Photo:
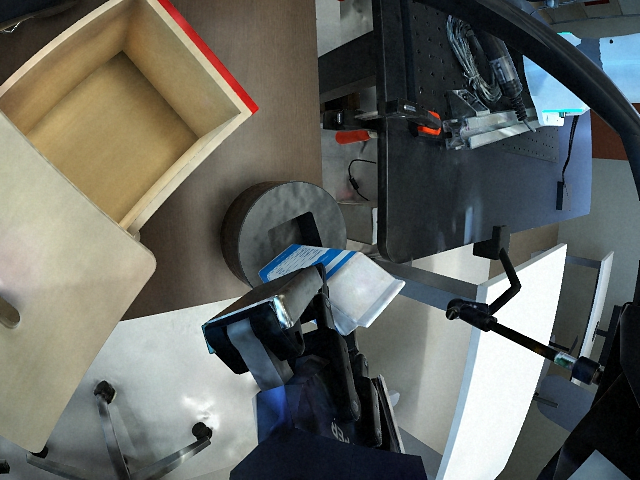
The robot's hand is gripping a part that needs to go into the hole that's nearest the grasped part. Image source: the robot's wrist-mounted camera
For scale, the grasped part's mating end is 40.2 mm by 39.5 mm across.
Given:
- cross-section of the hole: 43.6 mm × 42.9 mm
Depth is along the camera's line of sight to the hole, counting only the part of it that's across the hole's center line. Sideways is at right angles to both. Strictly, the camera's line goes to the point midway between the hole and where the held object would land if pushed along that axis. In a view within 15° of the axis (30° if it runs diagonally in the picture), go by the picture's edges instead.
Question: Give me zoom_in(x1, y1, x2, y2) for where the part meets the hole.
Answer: zoom_in(190, 100, 440, 350)
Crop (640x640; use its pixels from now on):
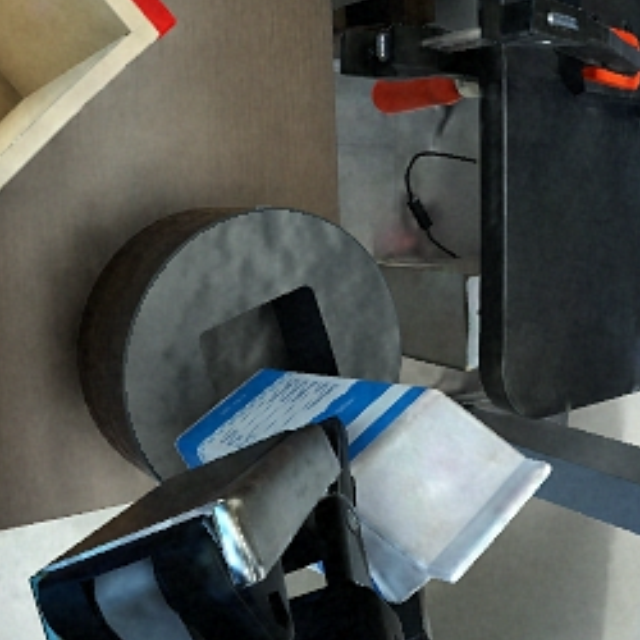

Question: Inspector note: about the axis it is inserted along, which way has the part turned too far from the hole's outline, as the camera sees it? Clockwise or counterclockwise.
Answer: counterclockwise

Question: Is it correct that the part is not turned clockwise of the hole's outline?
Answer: Yes

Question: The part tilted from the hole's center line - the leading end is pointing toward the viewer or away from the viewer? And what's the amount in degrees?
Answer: toward, 1°

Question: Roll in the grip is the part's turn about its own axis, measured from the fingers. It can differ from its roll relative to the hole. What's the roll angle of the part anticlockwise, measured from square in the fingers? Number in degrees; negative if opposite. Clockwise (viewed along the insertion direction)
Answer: -2

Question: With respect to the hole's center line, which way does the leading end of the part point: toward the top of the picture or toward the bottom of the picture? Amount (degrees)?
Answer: down, 6°

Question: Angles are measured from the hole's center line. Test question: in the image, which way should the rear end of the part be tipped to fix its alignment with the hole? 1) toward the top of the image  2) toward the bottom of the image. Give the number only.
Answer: 2
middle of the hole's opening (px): (275, 369)
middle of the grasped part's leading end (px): (247, 451)
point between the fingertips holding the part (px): (344, 498)
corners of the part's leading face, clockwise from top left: (170, 441), (263, 364), (317, 459), (232, 536)
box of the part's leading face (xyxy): [170, 364, 317, 536]
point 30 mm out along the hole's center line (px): (327, 386)
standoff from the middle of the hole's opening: 4.2 mm
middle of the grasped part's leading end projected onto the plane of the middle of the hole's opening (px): (241, 447)
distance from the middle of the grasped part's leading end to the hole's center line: 27.1 mm
